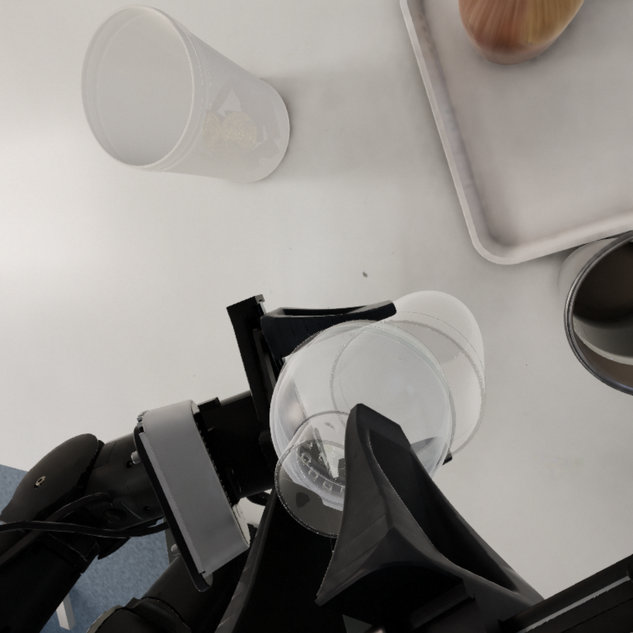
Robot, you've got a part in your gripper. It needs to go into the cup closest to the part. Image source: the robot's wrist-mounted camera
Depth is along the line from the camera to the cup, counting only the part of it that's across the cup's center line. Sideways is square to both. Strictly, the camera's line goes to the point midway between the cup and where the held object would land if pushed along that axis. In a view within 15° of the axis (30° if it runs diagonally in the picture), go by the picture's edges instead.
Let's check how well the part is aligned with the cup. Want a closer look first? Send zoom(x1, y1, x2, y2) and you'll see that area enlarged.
zoom(220, 190, 540, 510)
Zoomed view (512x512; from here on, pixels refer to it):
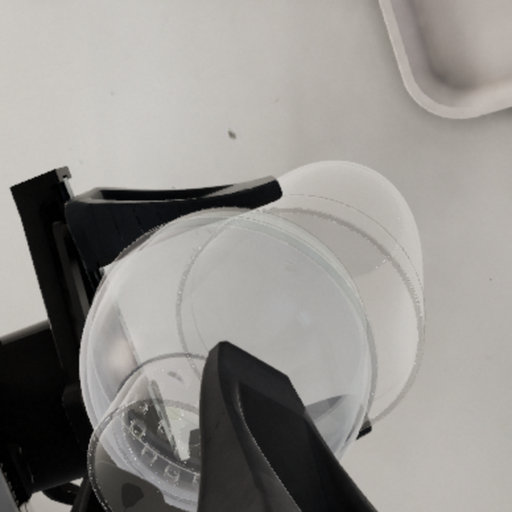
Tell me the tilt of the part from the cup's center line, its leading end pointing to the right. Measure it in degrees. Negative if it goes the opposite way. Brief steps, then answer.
Leading end at (236, 327)
50 mm back along its center line: (199, 413)
If it were straight, that would be at (185, 404)
The difference has a component of 16.4 px to the right
At about 4.03 px/mm, that's 16.4 / 4.03 = 4.1 mm
Its tail end leans asin(4.1 / 50) = 5° that way, so its leading end points to the left
=> -5
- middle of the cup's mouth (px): (291, 327)
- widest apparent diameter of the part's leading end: 257 px
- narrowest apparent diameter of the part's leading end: 224 px
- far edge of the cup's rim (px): (241, 414)
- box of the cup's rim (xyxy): [180, 212, 418, 433]
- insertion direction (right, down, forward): [0.37, -0.22, 0.90]
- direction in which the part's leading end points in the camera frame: [0.30, -0.26, 0.92]
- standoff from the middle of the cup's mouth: 23.1 mm
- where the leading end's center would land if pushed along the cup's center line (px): (252, 302)
